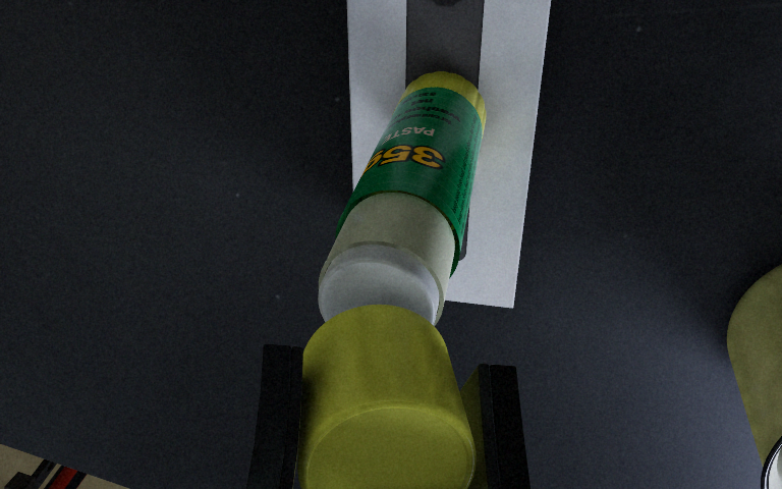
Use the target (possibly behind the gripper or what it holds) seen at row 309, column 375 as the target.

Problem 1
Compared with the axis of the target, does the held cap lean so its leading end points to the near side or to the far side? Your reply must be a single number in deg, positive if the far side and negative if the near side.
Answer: 11
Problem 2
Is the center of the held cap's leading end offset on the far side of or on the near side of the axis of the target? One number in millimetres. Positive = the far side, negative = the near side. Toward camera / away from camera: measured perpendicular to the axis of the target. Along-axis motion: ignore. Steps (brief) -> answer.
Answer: Leading end at [375, 368], target at [375, 309]
Gap along the axis ≈ 6.5 mm
Pushed straight on, it lands at [381, 347]
Its miss has a component of 33.7 px to the far side
Scale that way ≈ 3.64 px/mm
Offset = 33.7 / 3.64 = 9.3 mm
So: 9.3
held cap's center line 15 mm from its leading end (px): [381, 416]
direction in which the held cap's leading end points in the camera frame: [-0.10, -0.43, 0.90]
